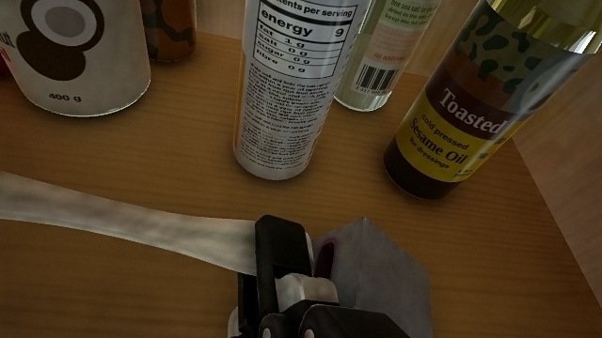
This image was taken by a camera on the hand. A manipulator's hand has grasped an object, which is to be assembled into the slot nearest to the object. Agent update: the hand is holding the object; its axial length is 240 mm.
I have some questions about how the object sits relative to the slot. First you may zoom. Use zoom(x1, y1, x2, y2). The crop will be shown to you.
zoom(160, 48, 450, 338)
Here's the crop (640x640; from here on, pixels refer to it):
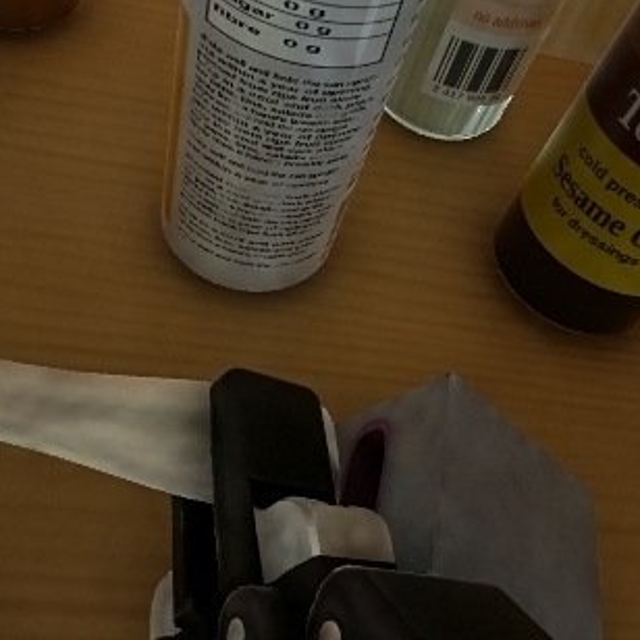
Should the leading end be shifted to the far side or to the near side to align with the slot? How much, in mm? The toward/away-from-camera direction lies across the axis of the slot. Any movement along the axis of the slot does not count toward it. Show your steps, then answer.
Leading end at (327, 460), slot at (362, 480)
Gap along the axis ≈ 5.6 mm
Pushed straight in, it lands at (347, 474)
Its miss has a component of 15.6 px to the far side
Scale that way ≈ 2.9 px/mm
Offset = 15.6 / 2.9 = 5.4 mm
=> 5.4 mm to the near side
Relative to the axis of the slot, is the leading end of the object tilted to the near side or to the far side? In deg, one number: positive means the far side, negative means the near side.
+11
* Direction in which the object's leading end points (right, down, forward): [0.78, 0.26, 0.56]
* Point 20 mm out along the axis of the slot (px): (287, 425)
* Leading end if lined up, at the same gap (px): (342, 465)
